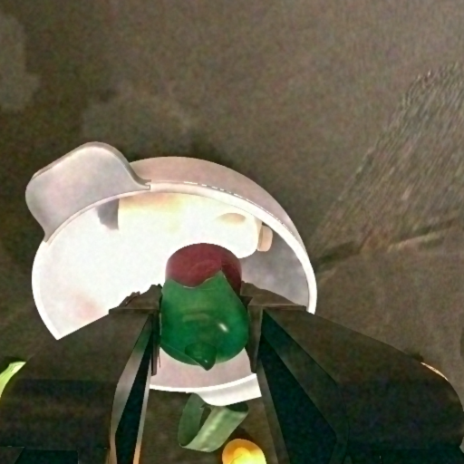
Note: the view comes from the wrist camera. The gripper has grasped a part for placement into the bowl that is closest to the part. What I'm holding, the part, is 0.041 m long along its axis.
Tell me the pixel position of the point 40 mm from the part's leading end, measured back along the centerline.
(201, 365)
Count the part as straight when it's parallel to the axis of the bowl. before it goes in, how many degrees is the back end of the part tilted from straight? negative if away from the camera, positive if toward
-5°
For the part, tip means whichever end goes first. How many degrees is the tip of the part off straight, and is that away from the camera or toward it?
5°, toward the camera
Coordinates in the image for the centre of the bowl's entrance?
(171, 310)
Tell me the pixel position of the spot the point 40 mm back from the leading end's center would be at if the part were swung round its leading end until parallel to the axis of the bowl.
(201, 358)
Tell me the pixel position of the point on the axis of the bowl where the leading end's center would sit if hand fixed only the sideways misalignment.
(169, 331)
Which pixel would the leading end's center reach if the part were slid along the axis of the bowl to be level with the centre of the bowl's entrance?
(203, 249)
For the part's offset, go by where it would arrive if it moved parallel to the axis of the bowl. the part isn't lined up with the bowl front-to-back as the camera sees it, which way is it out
forward, toward the camera
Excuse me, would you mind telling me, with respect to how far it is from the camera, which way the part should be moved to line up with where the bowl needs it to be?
Farther from the camera
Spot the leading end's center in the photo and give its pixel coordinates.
(203, 269)
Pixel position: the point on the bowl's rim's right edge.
(305, 319)
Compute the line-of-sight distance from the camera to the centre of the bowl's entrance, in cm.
18.8 cm
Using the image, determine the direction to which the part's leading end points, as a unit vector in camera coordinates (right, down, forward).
[0.06, -0.74, 0.67]
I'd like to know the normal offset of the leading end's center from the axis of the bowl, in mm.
36.0 mm
